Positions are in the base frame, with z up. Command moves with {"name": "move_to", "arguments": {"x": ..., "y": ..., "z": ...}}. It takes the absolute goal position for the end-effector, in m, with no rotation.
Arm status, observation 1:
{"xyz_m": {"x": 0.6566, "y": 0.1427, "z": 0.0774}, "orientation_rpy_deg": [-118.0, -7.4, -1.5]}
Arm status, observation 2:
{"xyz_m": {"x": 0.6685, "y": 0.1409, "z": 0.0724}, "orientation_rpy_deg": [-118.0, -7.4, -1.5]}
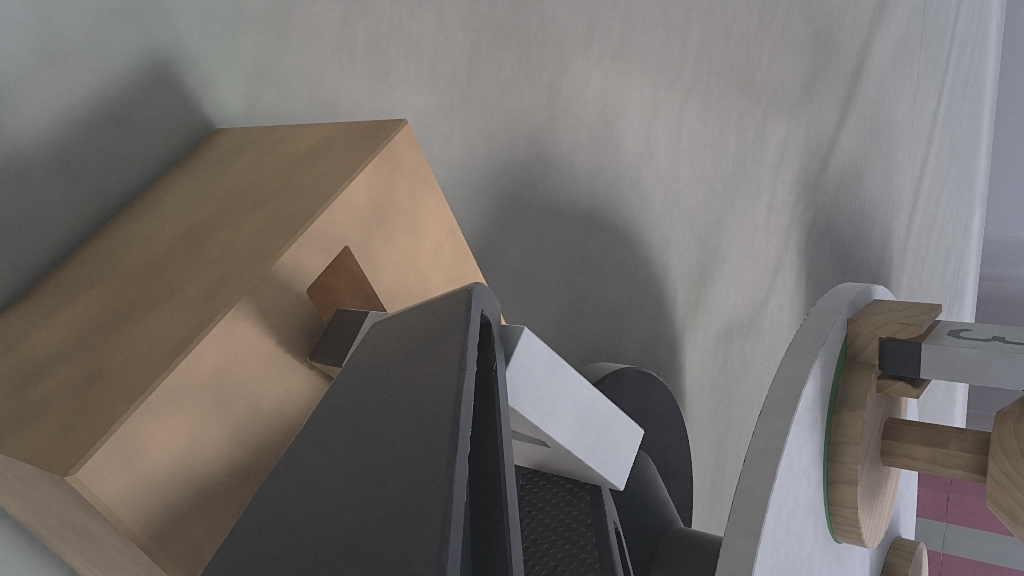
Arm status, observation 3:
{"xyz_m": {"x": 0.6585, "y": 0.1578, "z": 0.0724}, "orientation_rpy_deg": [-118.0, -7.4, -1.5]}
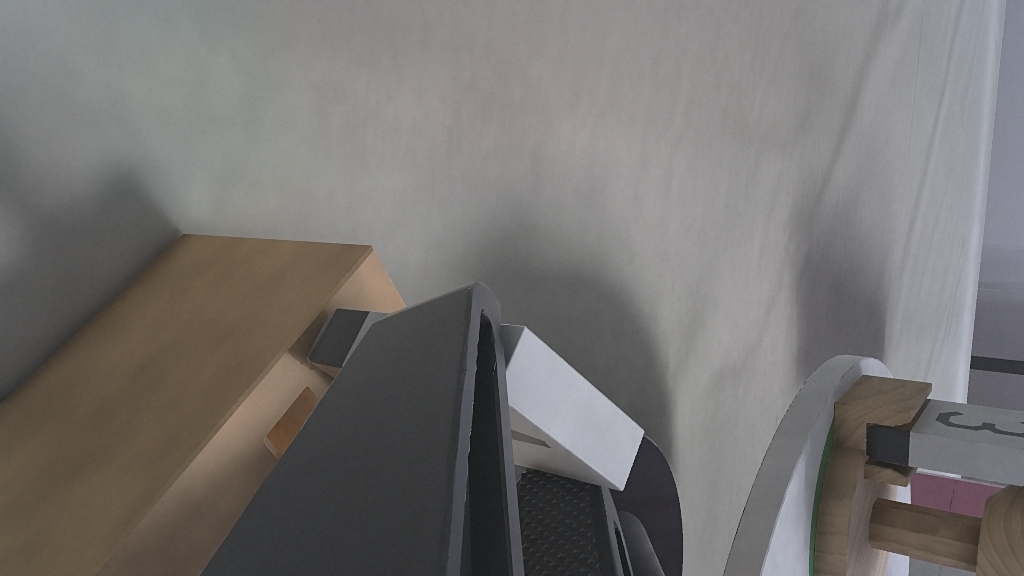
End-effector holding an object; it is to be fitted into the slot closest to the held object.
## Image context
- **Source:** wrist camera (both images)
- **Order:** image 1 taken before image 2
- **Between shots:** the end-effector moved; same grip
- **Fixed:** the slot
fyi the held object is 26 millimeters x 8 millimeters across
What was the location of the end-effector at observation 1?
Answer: {"x": 0.6566, "y": 0.1427, "z": 0.0774}

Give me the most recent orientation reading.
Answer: [-118.0, -7.4, -1.5]
